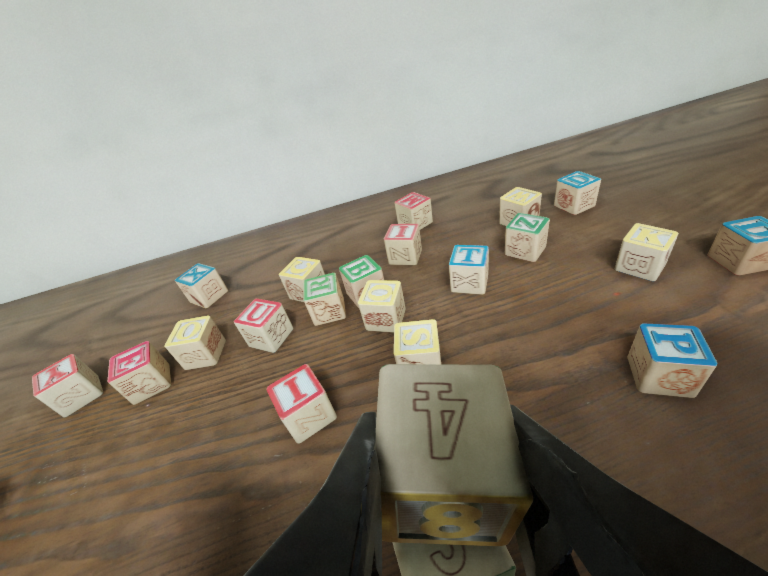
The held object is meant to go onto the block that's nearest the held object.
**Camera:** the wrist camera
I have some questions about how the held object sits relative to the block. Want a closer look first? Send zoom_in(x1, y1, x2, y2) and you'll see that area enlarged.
zoom_in(310, 316, 570, 576)
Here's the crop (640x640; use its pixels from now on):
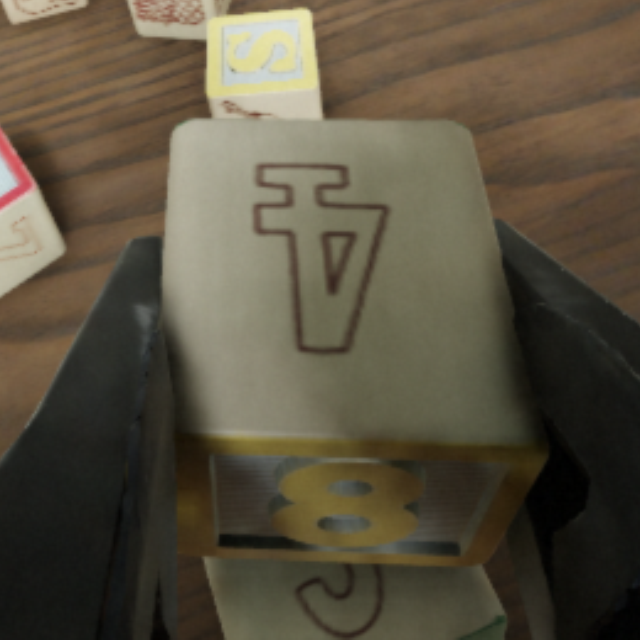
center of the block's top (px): (324, 518)
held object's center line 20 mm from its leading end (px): (326, 311)
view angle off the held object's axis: 22°
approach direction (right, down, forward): [0.17, 0.76, 0.63]
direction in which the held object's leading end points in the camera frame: [0.05, 0.76, 0.64]
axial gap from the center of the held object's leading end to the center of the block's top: 19.7 mm
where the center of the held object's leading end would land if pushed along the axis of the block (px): (328, 468)
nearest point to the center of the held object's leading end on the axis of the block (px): (310, 455)
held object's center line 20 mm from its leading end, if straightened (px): (300, 311)

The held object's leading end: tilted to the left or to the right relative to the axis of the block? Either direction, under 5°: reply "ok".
left

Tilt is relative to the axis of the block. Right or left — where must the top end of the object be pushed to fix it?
It must be pushed to the left.

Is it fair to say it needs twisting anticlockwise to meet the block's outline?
Yes

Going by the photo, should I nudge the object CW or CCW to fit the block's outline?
Nudge it 20° CCW.

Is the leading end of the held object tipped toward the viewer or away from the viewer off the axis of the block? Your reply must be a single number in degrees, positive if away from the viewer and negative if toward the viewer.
1

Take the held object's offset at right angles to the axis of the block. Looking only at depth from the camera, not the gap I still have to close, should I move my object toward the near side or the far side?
Toward the near side.

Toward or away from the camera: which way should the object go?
Toward the camera
